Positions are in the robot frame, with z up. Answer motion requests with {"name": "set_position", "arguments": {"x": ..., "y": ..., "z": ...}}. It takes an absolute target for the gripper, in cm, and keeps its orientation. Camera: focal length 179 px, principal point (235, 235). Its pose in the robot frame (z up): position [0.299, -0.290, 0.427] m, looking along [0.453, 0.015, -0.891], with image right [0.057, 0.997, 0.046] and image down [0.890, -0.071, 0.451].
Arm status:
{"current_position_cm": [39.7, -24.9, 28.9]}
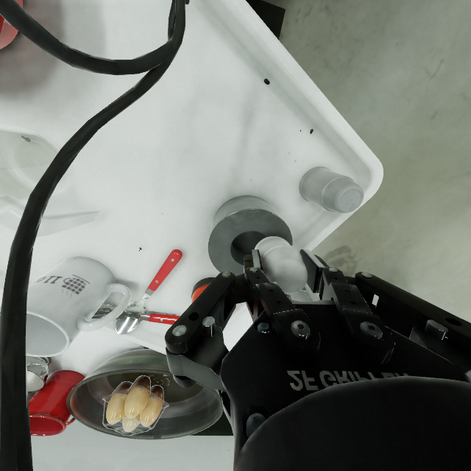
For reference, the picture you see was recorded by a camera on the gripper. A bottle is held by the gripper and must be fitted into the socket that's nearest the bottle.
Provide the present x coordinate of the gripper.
39.7
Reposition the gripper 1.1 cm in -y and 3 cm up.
{"name": "set_position", "arguments": {"x": 39.7, "y": -26.0, "z": 31.9}}
